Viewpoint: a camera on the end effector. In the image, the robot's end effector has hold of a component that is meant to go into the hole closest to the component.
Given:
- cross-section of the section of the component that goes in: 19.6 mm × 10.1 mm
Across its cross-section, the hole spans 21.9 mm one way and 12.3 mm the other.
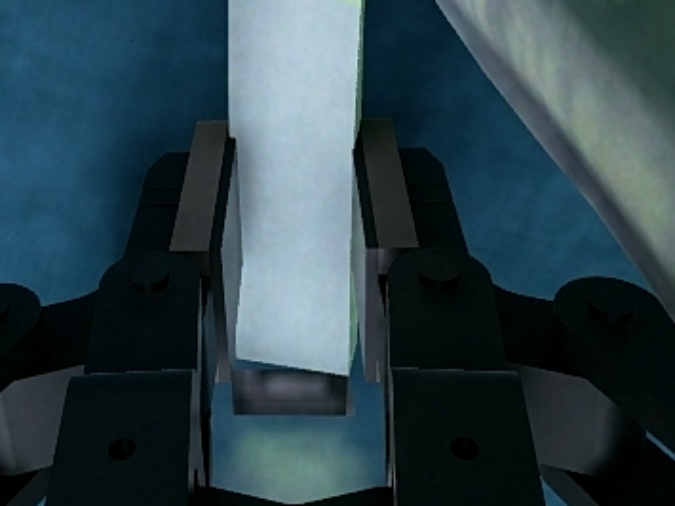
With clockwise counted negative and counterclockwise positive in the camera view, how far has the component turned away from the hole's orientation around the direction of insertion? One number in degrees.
-15°

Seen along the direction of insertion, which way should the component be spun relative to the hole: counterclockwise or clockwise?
It should be spun counterclockwise.
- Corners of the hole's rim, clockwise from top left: [231, 369], [349, 369], [355, 415], [230, 415]
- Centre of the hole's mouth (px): [291, 391]
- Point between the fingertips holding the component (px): [295, 192]
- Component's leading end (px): [297, 351]
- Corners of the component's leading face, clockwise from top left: [250, 326], [358, 343], [348, 378], [235, 359]

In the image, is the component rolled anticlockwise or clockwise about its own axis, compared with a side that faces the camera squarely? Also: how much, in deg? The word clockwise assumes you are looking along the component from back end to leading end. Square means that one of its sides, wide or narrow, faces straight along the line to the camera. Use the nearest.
Clockwise, 13°
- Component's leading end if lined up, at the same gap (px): [292, 333]

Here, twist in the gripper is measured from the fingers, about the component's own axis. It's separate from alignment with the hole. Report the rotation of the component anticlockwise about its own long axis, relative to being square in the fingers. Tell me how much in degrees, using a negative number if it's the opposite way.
-13
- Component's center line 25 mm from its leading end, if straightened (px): [299, 223]

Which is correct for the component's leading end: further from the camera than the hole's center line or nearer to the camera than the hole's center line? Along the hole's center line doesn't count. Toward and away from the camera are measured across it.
Nearer
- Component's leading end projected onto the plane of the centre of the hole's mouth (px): [296, 411]

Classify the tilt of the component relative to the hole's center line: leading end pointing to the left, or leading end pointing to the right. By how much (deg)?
0°

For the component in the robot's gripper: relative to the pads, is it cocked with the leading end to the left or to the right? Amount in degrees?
Left, 2°

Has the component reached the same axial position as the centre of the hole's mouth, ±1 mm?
No
